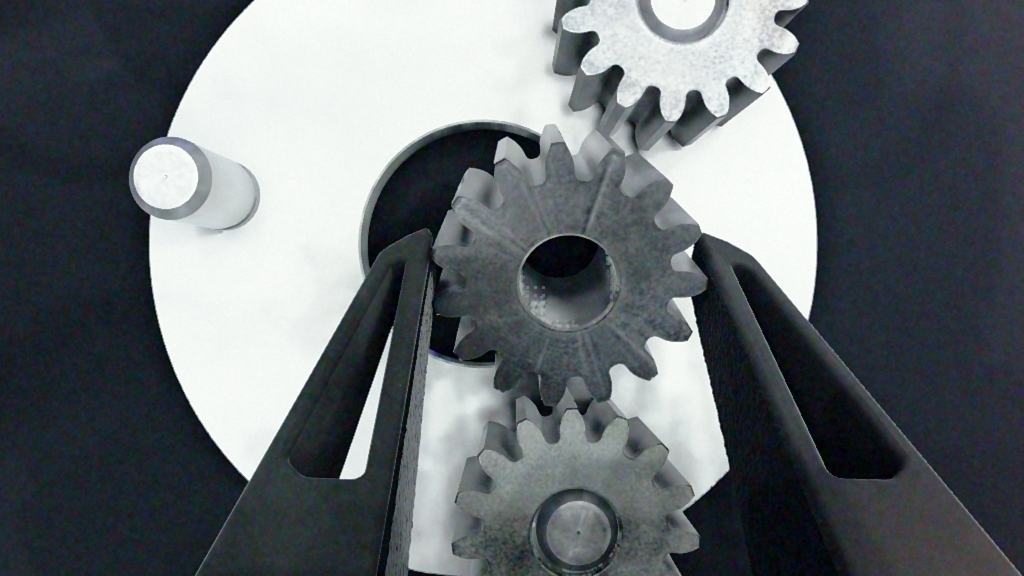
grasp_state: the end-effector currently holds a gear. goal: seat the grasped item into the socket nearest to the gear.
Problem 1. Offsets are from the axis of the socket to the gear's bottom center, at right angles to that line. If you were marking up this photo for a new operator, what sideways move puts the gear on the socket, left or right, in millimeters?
Left, 14.8 mm
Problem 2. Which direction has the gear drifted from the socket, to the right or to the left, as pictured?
It has drifted to the right.
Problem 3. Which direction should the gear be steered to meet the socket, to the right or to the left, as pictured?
It should be steered to the left.
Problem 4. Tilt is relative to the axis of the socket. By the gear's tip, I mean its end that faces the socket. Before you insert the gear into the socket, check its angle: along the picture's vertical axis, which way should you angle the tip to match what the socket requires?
Down
